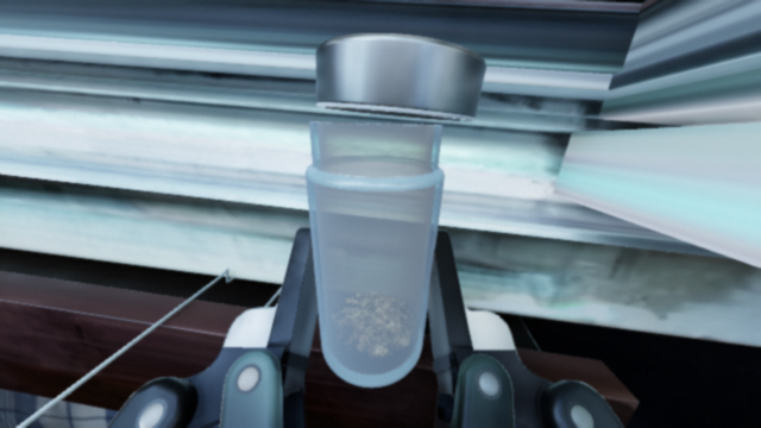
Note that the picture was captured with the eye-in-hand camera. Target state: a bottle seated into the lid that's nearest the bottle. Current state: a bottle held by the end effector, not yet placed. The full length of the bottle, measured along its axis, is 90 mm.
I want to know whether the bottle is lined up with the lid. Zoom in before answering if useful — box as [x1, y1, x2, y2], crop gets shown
[190, 50, 530, 390]
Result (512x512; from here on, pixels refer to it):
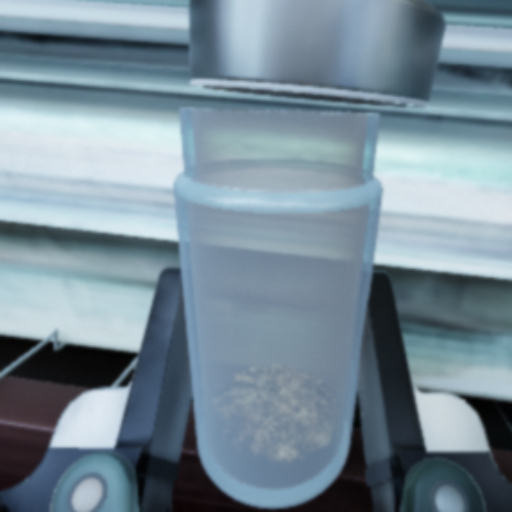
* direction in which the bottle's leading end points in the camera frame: [0.02, -0.93, -0.36]
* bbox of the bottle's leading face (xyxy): [179, 107, 380, 112]
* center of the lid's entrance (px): (308, 96)
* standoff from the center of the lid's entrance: 3 mm
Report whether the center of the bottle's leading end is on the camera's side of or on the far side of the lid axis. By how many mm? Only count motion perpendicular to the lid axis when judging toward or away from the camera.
Unclear from this view: somewhere between 18 mm to the camera's side and 11 mm to the far side. A closer look or another angle would help.
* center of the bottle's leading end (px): (280, 110)
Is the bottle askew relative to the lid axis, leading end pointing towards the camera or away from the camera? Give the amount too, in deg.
0°
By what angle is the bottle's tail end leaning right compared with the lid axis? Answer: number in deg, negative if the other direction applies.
3
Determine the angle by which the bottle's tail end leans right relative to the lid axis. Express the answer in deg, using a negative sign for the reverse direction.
3
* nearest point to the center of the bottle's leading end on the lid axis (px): (306, 112)
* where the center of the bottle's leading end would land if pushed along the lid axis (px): (281, 94)
